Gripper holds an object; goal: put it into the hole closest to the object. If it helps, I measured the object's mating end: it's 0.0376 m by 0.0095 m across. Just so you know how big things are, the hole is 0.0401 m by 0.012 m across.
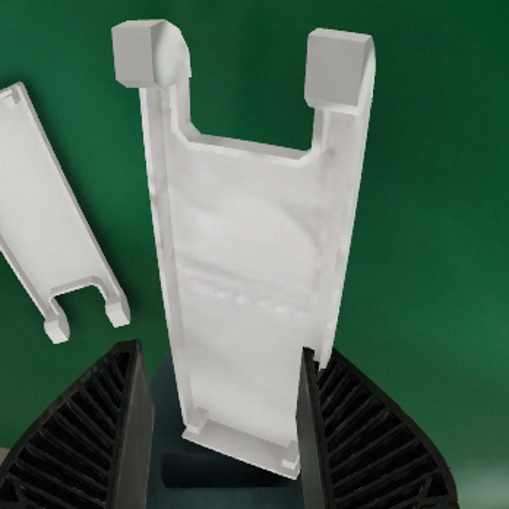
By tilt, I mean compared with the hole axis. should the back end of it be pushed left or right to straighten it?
right
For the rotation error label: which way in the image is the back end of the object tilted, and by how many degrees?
Left, 10°
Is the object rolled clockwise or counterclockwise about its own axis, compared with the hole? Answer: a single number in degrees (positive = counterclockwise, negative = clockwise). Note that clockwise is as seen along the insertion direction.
-30
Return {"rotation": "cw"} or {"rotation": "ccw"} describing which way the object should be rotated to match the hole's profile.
{"rotation": "ccw"}
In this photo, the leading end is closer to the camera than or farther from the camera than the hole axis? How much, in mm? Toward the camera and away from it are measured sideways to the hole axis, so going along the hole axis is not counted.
farther, 3 mm
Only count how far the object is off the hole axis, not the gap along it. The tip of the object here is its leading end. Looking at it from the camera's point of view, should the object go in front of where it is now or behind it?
front
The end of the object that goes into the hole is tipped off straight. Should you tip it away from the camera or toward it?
toward
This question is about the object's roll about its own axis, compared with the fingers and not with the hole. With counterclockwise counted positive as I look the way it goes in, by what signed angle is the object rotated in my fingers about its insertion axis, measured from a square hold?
-25°
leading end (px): (244, 446)
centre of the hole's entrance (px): (226, 470)
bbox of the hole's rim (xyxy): [159, 452, 290, 488]
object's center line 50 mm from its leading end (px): (242, 314)
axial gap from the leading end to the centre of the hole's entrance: 12 mm
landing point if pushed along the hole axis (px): (237, 466)
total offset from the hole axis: 4 mm
